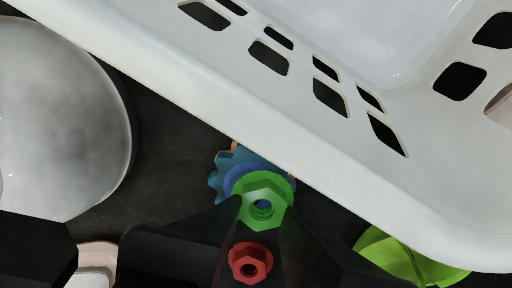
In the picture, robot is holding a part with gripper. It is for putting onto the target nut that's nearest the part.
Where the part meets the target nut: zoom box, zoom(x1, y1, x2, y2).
zoom(220, 140, 340, 260)
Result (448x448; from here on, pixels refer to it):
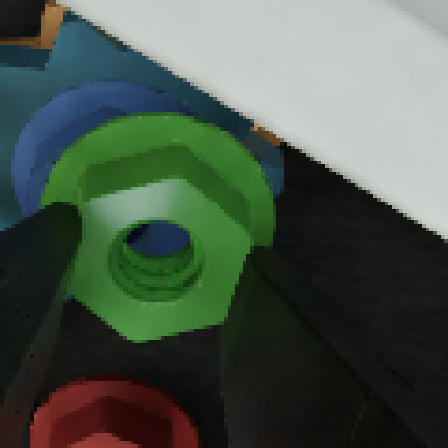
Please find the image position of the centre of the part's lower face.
(156, 215)
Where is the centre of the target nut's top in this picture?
(109, 214)
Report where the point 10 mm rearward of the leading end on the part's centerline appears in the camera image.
(156, 253)
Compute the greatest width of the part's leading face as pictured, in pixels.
234 px
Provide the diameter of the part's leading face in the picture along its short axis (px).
203 px
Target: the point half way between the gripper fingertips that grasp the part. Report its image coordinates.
(164, 247)
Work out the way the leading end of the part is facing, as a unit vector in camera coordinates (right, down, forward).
[0.02, -0.37, 0.93]
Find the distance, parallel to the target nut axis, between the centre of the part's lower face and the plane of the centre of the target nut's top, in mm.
6 mm
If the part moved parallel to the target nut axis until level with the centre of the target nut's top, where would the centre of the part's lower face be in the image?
(159, 193)
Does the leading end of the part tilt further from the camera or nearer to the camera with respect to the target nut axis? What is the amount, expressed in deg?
further, 1°
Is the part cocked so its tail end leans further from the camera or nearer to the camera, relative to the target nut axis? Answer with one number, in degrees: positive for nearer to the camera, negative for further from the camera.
1
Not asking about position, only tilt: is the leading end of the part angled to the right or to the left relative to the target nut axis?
left
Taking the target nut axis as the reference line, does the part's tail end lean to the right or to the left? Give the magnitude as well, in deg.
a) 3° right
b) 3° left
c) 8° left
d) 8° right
a
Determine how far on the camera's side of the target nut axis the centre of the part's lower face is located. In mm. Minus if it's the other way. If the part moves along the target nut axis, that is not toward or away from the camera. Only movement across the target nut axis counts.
5
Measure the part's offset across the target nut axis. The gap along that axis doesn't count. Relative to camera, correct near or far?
Far
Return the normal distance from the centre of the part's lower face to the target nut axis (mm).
9 mm
